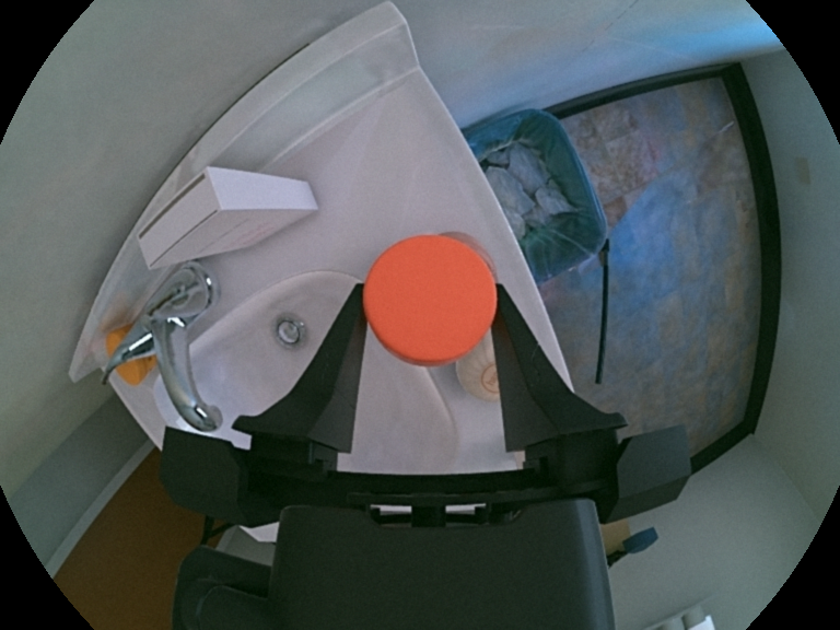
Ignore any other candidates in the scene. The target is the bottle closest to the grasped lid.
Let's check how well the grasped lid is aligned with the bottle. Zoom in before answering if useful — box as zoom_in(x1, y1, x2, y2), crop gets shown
zoom_in(310, 190, 560, 440)
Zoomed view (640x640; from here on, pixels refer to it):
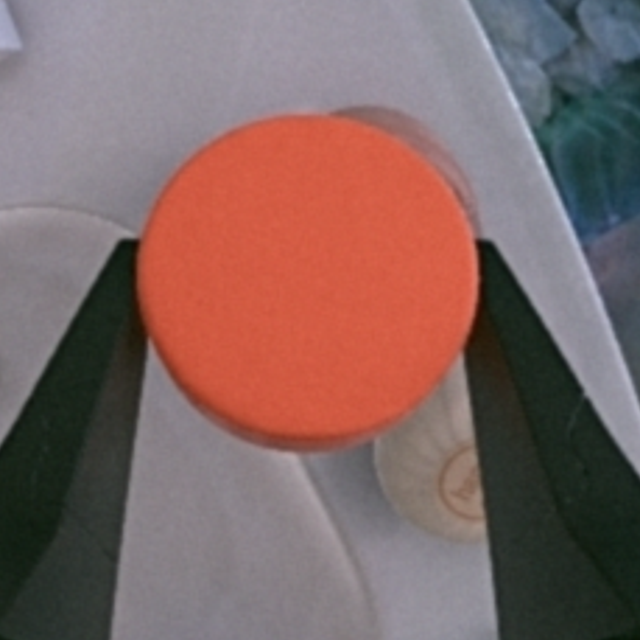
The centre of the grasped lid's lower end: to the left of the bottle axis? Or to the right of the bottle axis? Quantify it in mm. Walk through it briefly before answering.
Leading end at (305, 296), bottle at (371, 258)
Gap along the axis ≈ 28.0 mm
Pushed straight on, it lands at (313, 250)
Its miss has a component of 58.6 px to the left
Scale that way ≈ 4.72 px/mm
Offset = 58.6 / 4.72 = 12.4 mm
=> Left, 12.4 mm
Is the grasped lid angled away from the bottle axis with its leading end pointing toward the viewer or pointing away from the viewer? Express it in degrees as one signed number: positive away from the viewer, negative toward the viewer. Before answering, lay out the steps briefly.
Leading end at (305, 296)
10 mm back along its center line: (307, 278)
If it were straight, that would be at (302, 317)
The difference has a component of 34.4 px toward the viewer
At about 5.62 px/mm, that's 34.4 / 5.62 = 6.1 mm
Its back end leans asin(6.1 / 10) = 38° that way, so its leading end points away from the viewer
=> 38
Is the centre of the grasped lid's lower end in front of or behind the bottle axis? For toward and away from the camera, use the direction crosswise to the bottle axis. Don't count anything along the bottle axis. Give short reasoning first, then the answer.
Leading end at (305, 296), bottle at (371, 258)
Gap along the axis ≈ 28.0 mm
Pushed straight on, it lands at (313, 250)
Its miss has a component of 5.5 px toward the viewer
Scale that way ≈ 4.52 px/mm
Offset = 5.5 / 4.52 = 1.2 mm
=> In front
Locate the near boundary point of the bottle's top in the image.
(377, 144)
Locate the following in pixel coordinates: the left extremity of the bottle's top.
(256, 253)
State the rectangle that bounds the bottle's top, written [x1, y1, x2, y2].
[257, 145, 484, 362]
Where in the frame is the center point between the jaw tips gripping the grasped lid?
(299, 253)
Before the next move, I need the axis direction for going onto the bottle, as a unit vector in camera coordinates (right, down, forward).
[0.08, -0.38, 0.92]
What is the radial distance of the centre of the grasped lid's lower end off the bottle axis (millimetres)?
12.5 mm
